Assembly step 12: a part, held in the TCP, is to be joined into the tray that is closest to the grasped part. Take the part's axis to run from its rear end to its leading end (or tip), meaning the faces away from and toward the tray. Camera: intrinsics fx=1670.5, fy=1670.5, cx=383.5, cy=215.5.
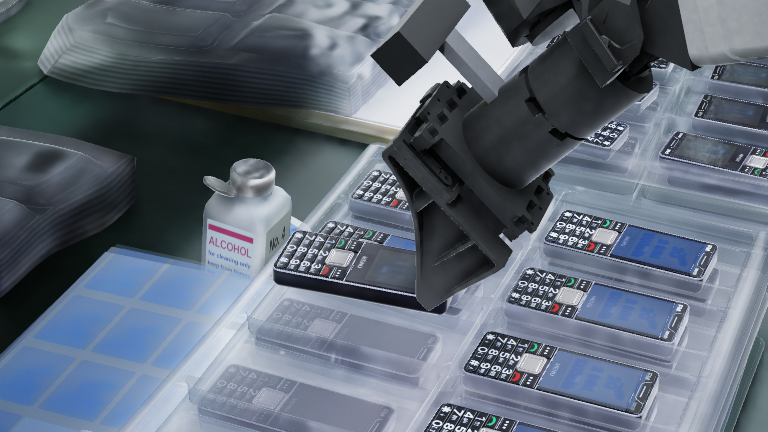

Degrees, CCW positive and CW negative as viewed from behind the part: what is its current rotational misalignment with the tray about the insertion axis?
6°
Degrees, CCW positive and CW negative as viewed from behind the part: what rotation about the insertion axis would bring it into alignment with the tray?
-6°
